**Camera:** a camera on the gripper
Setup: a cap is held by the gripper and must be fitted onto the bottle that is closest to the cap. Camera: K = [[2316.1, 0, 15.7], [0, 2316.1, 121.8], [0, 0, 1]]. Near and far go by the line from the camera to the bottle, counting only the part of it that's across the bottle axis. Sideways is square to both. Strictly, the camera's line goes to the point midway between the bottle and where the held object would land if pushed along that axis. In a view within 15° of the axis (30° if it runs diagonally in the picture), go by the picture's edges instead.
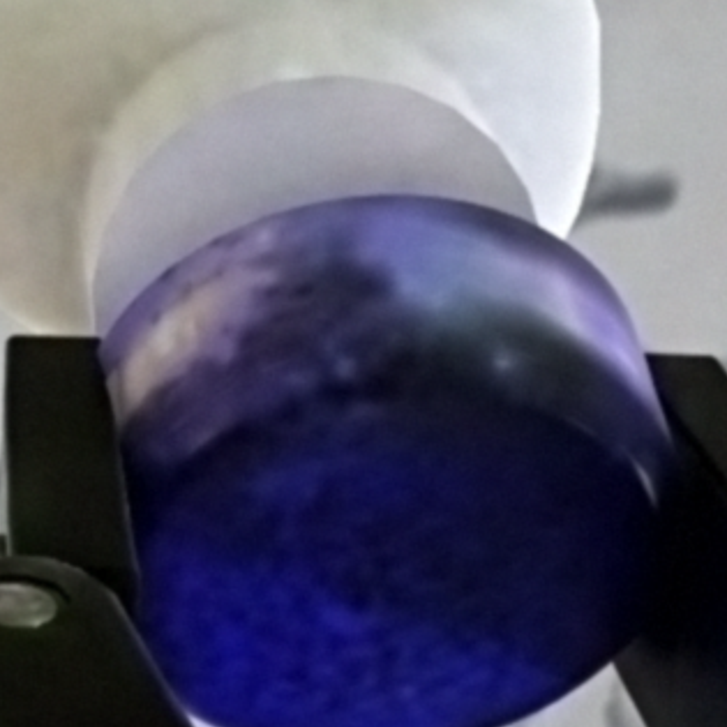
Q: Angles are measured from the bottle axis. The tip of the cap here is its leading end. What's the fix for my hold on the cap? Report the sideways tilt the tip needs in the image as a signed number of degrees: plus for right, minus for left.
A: -7°
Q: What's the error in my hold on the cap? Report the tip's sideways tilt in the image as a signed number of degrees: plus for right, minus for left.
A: 7°
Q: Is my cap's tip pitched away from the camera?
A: No.
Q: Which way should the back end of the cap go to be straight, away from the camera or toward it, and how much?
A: Toward the camera, 17 degrees.
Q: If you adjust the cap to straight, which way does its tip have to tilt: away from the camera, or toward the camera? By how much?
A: Away from the camera, 17 degrees
